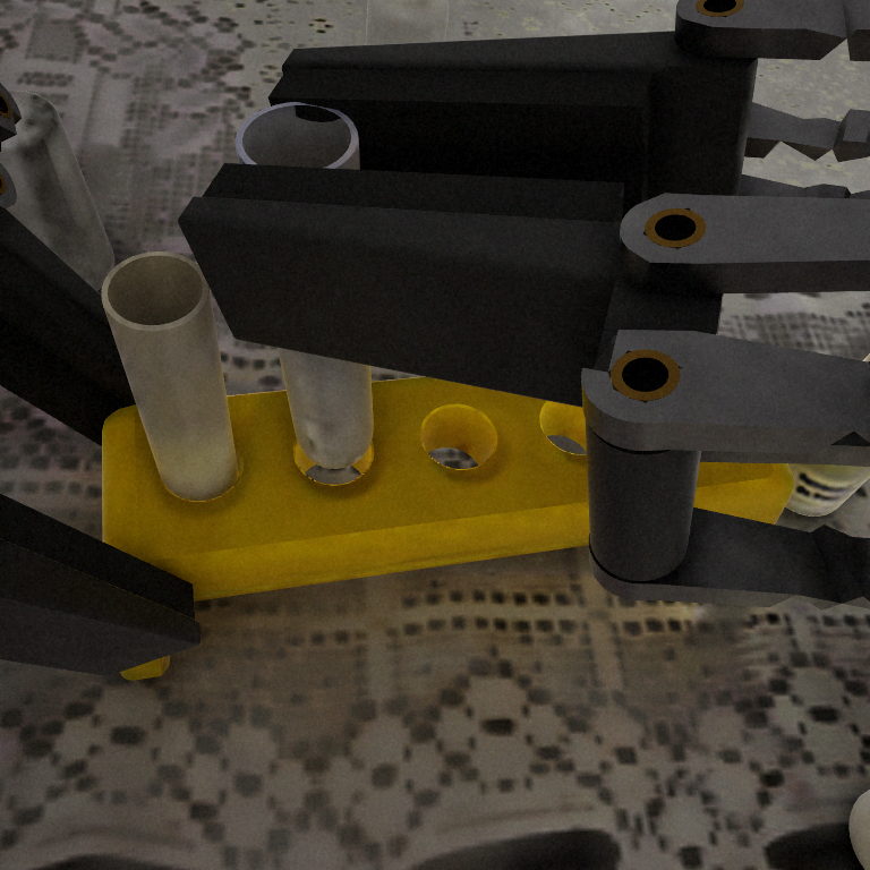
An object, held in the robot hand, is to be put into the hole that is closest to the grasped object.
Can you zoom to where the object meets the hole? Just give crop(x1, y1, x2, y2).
crop(210, 310, 430, 530)
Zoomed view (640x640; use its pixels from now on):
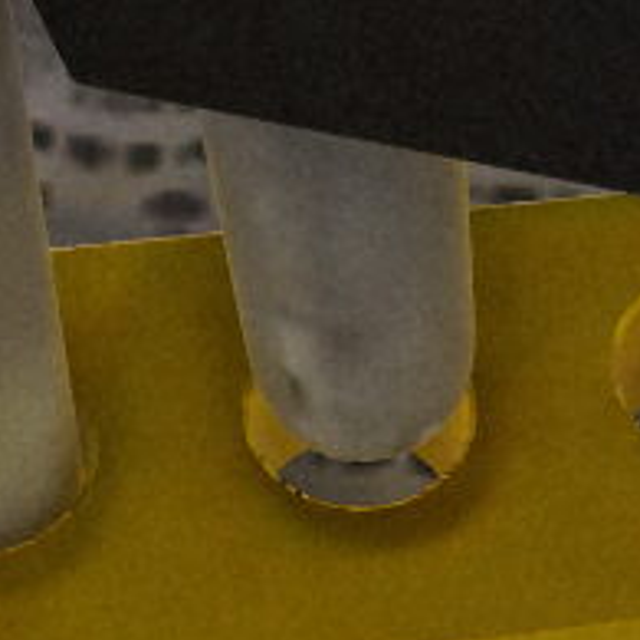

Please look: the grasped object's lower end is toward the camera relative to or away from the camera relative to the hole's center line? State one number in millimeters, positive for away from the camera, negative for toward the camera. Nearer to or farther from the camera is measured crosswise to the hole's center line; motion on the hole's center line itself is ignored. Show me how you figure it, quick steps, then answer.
Bottom at (368, 395), hole at (360, 407)
Gap along the axis ≈ 1.4 mm
Pushed straight in, it lands at (368, 405)
Its miss has a component of 2.2 px away from the camera
Scale that way ≈ 11.79 px/mm
Offset = 2.2 / 11.79 = 0.2 mm
So: 0.2

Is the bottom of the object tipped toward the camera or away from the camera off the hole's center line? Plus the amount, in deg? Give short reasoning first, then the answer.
Bottom at (368, 395)
20 mm back along its center line: (346, 223)
If it were straight, that would be at (374, 233)
The difference has a component of 9.7 px away from the camera
At about 12.46 px/mm, that's 9.7 / 12.46 = 0.8 mm
Its top leans asin(0.8 / 20) = 2° that way, so its bottom points toward the camera
So: Toward, 2°

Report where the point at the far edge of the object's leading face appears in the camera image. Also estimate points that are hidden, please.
(371, 320)

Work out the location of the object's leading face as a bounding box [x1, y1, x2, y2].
[277, 320, 459, 472]

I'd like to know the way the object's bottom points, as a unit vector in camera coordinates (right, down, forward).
[-0.02, 0.57, 0.82]

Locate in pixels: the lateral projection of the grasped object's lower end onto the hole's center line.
(360, 397)

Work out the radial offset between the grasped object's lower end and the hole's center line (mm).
0.6 mm
